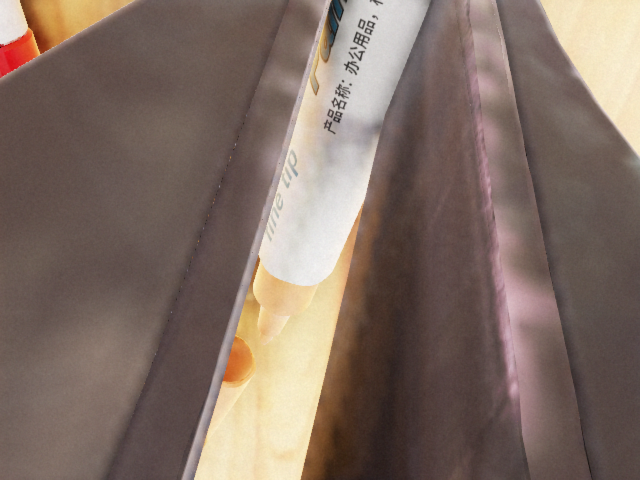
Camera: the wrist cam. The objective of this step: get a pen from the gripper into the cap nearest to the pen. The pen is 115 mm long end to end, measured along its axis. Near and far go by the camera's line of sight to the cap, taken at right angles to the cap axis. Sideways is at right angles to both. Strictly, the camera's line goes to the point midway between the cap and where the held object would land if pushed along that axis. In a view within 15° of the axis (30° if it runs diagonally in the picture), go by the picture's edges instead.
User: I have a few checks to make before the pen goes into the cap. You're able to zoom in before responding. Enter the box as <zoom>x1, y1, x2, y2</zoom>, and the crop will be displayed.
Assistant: <zoom>150, 200, 350, 400</zoom>
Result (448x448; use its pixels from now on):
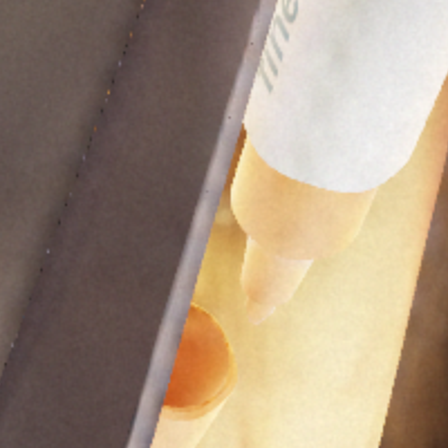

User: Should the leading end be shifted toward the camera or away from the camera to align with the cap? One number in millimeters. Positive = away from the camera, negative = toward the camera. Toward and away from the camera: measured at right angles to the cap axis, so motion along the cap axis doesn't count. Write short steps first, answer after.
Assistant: Leading end at [254, 319], cap at [167, 350]
Gap along the axis ≈ 4.7 mm
Pushed straight in, it lands at [233, 351]
Its miss has a component of 33.8 px away from the camera
Scale that way ≈ 9.35 px/mm
Offset = 33.8 / 9.35 = 3.6 mm
So: -3.6

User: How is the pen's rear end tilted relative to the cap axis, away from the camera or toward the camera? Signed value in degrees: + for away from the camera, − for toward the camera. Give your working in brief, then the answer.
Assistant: If it were straight, the pen would be seen about 43° from end-on
It's seen about 37° from end-on
Its rear end leans 43 - 37 = 6° toward the camera, so its leading end points away from the camera
So: -6

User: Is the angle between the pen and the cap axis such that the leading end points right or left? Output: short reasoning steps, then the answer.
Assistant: Leading end at [254, 319]
30 mm back along its center line: [347, 68]
If it were straight, that would be at [415, 70]
The difference has a component of 59.1 px left
At about 14.51 px/mm, that's 59.1 / 14.51 = 4.1 mm
Its rear end leans asin(4.1 / 30) = 8° that way, so its leading end points right
So: Right

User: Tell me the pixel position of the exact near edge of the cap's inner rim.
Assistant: [137, 395]

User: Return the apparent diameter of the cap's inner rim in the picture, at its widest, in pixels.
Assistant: 132 px

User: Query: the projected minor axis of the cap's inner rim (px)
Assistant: 103 px

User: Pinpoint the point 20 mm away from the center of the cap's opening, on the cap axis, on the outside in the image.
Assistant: [259, 197]

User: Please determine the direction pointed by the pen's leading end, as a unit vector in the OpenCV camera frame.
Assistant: [-0.27, 0.68, 0.69]
